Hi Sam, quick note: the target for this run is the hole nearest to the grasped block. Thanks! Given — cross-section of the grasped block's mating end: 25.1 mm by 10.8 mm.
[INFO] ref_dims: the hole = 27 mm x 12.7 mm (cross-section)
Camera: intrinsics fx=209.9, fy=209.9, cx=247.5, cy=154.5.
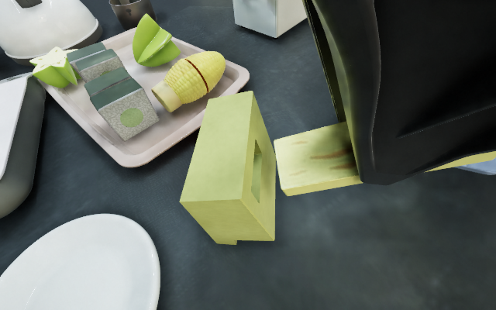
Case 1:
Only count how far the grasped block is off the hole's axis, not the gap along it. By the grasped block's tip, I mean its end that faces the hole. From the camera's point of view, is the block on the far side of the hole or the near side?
The far side
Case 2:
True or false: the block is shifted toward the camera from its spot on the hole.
False
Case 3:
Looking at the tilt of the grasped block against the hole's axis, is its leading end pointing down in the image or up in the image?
Down
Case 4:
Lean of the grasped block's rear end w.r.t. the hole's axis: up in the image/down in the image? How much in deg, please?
Up, 7 degrees
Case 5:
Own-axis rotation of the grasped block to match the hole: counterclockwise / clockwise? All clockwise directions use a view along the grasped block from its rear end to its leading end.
Clockwise
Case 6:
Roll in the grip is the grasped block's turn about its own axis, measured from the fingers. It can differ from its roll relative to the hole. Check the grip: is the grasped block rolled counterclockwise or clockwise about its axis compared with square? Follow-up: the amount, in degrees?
Counterclockwise, 8 degrees
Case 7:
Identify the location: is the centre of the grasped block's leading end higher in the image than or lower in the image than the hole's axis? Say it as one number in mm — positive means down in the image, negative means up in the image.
-0.2
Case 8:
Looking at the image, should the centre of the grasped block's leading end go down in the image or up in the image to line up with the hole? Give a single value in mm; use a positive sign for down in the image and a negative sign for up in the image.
0.2
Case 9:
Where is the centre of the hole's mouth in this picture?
(257, 170)
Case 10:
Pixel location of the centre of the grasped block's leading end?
(279, 167)
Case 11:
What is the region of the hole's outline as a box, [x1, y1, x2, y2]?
[251, 138, 262, 203]
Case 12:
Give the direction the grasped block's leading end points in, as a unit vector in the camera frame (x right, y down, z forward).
[-0.93, 0.23, 0.29]
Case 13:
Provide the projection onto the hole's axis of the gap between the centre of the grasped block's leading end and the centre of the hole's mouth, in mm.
9.1 mm
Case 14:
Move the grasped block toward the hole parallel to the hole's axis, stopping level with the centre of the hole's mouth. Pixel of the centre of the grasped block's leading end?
(260, 169)
